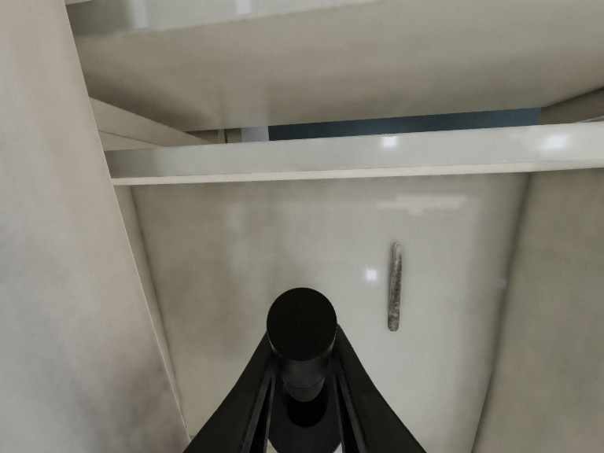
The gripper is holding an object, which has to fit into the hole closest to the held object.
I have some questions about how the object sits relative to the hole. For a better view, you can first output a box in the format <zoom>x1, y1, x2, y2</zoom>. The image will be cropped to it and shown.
<zoom>200, 223, 430, 453</zoom>
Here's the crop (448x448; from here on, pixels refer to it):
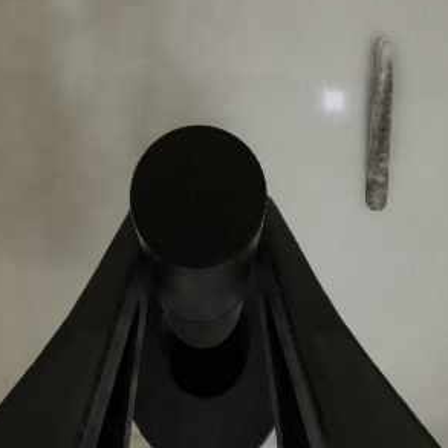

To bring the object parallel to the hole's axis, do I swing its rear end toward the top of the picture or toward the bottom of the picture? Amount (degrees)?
2 deg up

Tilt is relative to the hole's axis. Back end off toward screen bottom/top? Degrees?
Toward screen bottom, 2°

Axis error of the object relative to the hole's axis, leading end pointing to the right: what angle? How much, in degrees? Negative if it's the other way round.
-1

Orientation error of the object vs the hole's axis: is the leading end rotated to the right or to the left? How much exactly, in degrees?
1 deg left

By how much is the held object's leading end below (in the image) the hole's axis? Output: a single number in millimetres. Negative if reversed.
-7.8

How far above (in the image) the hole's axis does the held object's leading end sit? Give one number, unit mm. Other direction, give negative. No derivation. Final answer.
7.8
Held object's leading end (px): (202, 294)
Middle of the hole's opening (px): (204, 331)
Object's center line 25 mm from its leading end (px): (201, 269)
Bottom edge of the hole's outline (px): (205, 398)
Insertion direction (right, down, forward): [0.03, 0.80, 0.60]
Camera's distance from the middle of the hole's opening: 14.4 cm
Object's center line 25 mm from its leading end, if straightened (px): (199, 265)
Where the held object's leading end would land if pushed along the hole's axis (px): (202, 298)
